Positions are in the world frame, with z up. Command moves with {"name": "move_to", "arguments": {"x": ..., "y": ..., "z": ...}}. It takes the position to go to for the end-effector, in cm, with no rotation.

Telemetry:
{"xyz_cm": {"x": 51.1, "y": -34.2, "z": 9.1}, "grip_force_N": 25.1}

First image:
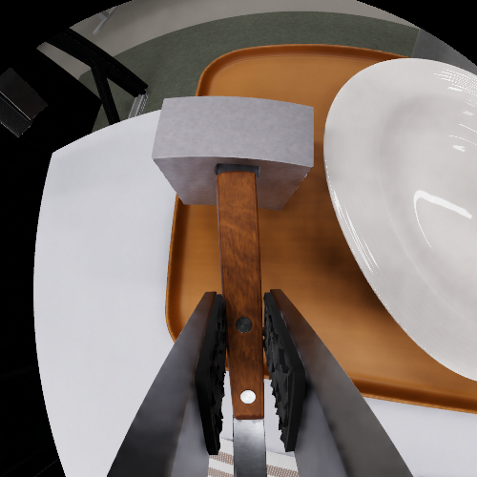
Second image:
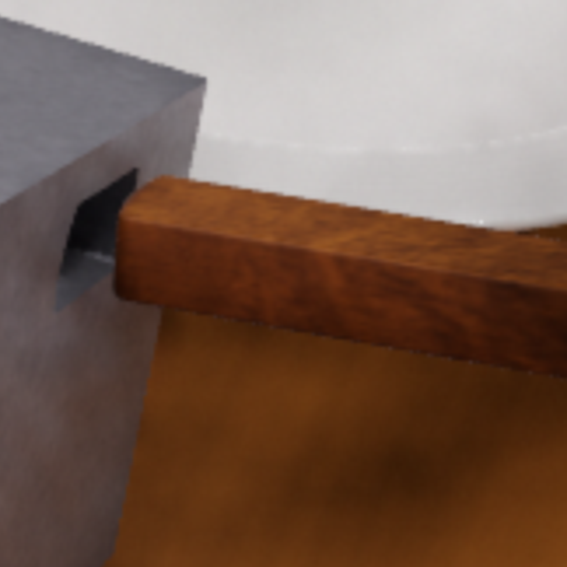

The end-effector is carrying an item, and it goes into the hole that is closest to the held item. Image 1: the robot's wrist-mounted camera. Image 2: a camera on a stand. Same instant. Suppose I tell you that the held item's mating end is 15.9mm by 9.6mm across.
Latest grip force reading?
25.1 N
